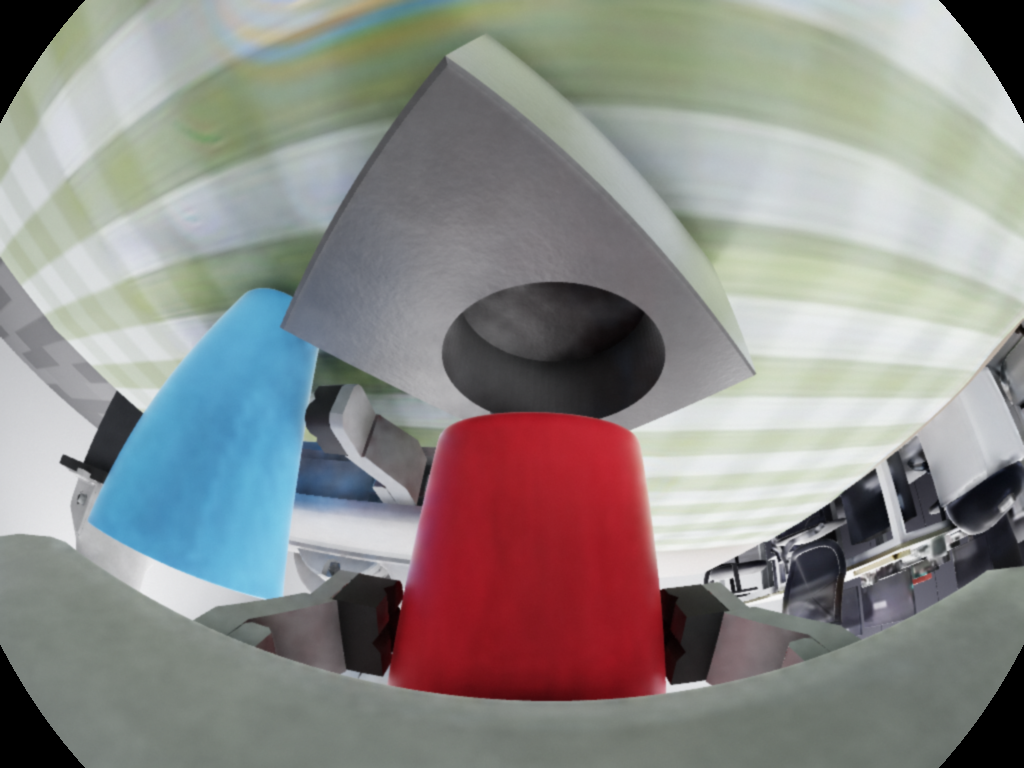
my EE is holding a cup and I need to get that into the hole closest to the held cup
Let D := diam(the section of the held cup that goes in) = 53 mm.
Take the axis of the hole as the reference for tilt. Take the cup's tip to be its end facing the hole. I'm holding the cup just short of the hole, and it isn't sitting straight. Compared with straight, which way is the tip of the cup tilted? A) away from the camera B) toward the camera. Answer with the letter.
B

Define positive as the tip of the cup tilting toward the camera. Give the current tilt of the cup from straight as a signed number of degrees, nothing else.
13

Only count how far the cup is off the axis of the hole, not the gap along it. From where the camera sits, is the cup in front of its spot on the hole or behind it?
behind

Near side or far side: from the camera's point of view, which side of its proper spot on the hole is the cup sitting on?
Far side

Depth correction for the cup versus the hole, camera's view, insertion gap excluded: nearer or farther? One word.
nearer

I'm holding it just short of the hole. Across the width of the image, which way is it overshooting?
To the left.

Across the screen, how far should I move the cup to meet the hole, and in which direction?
3 mm to the right

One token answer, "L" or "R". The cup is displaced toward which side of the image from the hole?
L
